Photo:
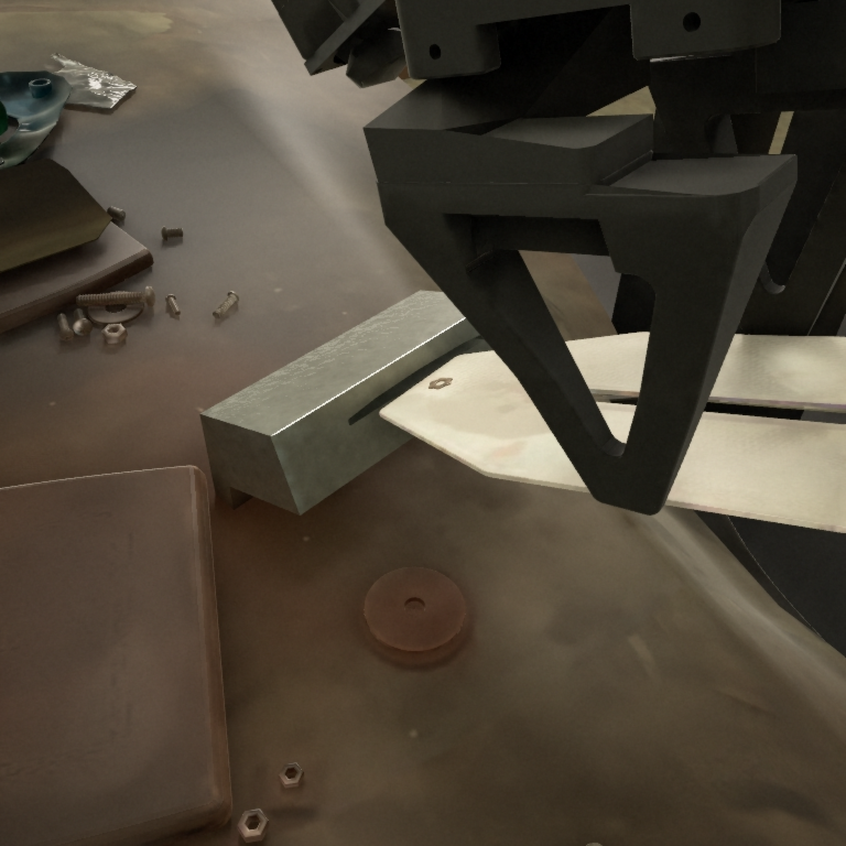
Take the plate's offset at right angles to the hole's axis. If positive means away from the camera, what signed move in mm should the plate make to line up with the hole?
+5 mm
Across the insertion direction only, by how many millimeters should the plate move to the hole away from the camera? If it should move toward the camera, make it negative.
+5 mm
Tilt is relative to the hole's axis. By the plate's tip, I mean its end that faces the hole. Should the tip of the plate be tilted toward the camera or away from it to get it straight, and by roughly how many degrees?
Away from the camera, 4°
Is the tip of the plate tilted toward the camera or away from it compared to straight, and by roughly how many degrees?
Toward the camera, 4°
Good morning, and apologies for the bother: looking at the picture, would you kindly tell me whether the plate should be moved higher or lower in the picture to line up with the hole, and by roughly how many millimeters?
Higher, by 3 mm
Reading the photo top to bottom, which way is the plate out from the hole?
Toward the bottom
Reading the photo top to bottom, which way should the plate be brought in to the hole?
Toward the top
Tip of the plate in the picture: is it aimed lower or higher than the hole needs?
lower
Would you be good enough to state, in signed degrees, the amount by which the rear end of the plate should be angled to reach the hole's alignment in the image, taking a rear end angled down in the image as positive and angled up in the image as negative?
+6°
